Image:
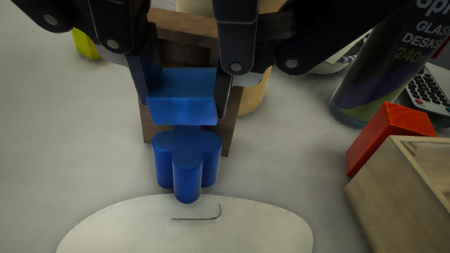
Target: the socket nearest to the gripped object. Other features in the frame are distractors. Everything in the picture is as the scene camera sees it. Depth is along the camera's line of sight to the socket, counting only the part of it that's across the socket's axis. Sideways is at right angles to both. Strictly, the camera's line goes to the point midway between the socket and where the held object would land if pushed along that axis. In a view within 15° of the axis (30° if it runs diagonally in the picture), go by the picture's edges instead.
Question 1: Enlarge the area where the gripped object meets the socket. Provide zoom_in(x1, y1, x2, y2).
zoom_in(90, 0, 270, 180)
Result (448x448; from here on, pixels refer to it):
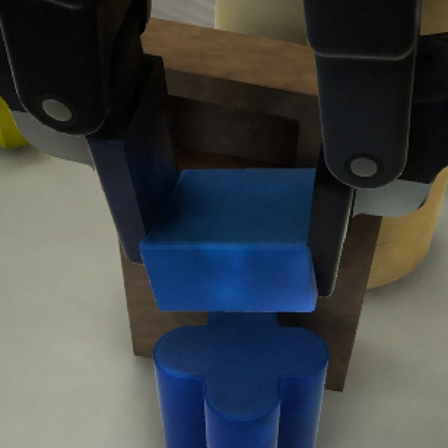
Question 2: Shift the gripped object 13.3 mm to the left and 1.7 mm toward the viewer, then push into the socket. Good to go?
Not yet. Roll the gripped object 11.2 degrees clockwise, as seen from its tail end. Then make that move, and push it straight in.
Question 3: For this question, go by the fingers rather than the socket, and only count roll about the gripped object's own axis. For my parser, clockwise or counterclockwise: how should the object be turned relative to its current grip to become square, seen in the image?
clockwise
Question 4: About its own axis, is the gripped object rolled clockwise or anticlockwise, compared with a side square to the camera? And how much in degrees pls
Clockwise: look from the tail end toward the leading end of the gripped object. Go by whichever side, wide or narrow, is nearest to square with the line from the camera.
anticlockwise, 24.4 degrees
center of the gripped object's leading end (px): [258, 199]
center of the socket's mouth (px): [218, 146]
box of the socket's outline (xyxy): [136, 88, 300, 198]
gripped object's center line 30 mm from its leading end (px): [230, 282]
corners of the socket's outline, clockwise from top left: [136, 88], [300, 118], [292, 198], [143, 171]
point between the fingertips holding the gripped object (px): [240, 242]
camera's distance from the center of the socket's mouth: 14.8 cm
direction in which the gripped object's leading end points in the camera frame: [0.09, -0.67, 0.73]
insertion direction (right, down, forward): [0.11, -0.67, 0.73]
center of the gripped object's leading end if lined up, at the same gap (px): [207, 166]
